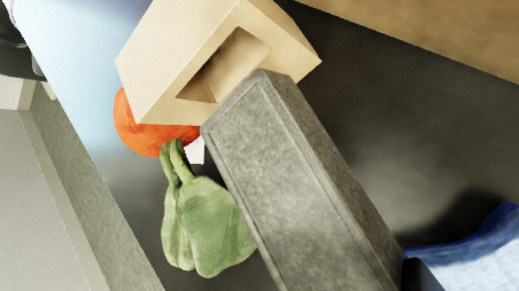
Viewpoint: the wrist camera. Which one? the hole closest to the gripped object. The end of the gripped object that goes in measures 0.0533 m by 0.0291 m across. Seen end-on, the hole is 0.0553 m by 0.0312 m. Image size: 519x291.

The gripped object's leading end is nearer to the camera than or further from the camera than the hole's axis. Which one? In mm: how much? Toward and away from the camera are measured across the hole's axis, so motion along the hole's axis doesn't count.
1.5 mm further
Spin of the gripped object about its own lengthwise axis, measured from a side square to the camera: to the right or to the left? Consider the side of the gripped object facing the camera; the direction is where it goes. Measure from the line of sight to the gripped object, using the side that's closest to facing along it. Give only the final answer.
Left
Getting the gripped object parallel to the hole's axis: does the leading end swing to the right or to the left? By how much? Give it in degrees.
2° right
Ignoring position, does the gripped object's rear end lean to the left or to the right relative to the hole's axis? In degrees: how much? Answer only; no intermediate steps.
2° right
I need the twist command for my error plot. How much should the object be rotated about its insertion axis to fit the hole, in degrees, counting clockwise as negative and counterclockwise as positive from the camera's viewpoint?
-3°
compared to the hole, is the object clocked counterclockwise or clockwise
counterclockwise
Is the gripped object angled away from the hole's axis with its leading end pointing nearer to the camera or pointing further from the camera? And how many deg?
4° nearer
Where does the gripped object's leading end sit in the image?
(244, 100)
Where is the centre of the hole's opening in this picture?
(225, 72)
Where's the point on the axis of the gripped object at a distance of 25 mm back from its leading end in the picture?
(266, 138)
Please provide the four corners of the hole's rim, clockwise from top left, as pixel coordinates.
(237, 25), (274, 47), (217, 104), (173, 98)
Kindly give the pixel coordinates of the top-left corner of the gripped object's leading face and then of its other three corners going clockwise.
(258, 64), (289, 73), (234, 124), (197, 127)
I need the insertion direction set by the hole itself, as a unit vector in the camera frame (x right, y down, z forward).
[-0.49, -0.83, 0.29]
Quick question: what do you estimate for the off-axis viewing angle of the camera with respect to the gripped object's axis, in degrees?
66
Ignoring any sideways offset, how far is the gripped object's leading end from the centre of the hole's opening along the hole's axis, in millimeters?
20.6 mm
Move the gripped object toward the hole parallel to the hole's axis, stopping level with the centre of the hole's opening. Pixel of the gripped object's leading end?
(229, 72)
